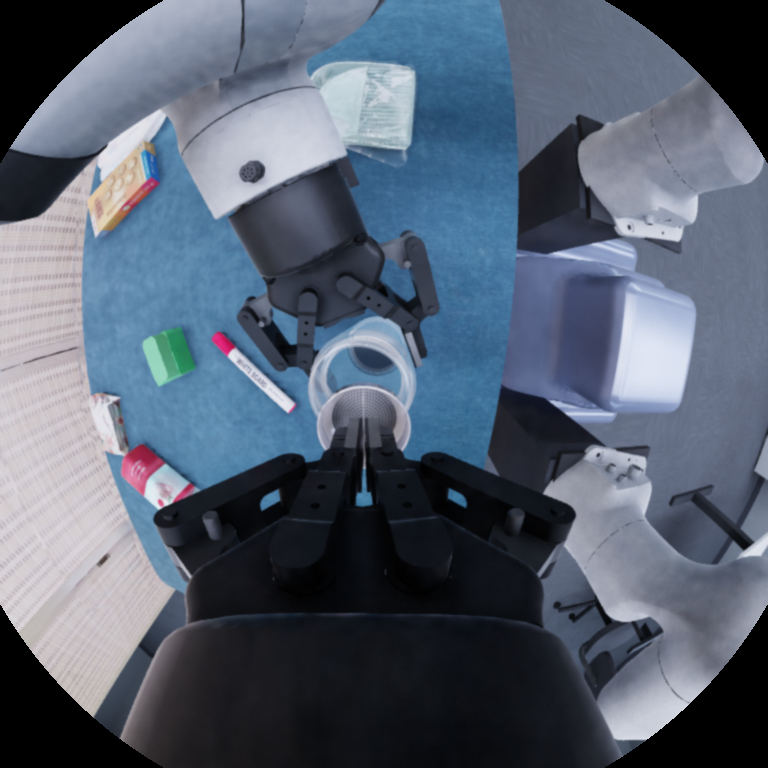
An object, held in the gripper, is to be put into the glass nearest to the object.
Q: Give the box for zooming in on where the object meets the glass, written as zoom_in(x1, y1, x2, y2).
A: zoom_in(250, 300, 490, 540)
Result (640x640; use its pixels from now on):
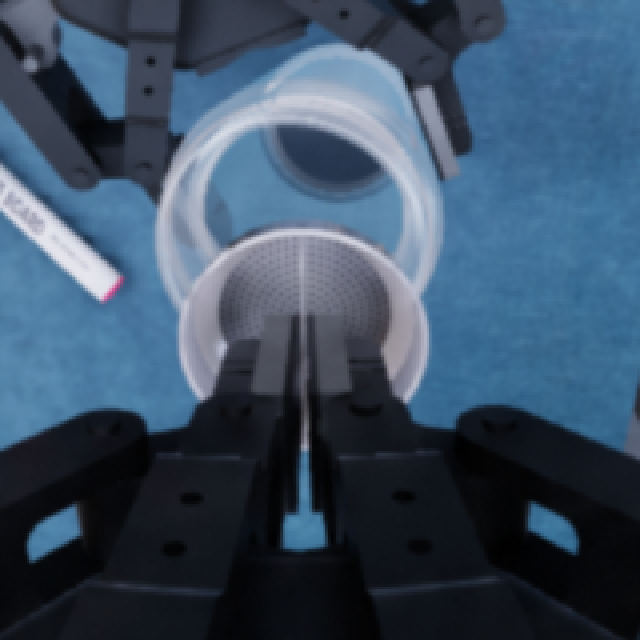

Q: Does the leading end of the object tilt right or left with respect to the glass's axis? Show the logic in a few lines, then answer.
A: Leading end at [304, 315]
30 mm back along its center line: [301, 387]
If it were straight, that would be at [288, 377]
The difference has a component of 15.8 px right
At about 5.45 px/mm, that's 15.8 / 5.45 = 2.9 mm
Its tail end leans asin(2.9 / 30) = 6° that way, so its leading end points left
Final answer: left

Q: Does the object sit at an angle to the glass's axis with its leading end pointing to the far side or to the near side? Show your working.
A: If it were straight, the object would be seen about 23° from end-on
It's seen about 26° from end-on
Its tail end leans 26 - 23 = 3° to the far side, so its leading end points to the near side
Final answer: near side

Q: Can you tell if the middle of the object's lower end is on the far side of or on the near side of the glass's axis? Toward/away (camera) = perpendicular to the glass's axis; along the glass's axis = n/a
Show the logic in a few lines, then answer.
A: Leading end at [304, 315], glass at [289, 250]
Gap along the axis ≈ 5.7 mm
Pushed straight in, it lands at [307, 305]
Its miss has a component of 47.8 px to the far side
Scale that way ≈ 4.23 px/mm
Offset = 47.8 / 4.23 = 11.3 mm
Final answer: far side

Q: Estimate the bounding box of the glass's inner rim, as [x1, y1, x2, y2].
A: [167, 126, 416, 364]

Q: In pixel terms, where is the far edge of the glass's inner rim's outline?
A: [256, 358]

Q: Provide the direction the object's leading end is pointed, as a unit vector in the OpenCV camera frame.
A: [-0.04, -0.34, 0.94]

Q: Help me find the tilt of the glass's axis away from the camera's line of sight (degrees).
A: 19

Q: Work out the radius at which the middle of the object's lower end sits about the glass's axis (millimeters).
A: 13.5
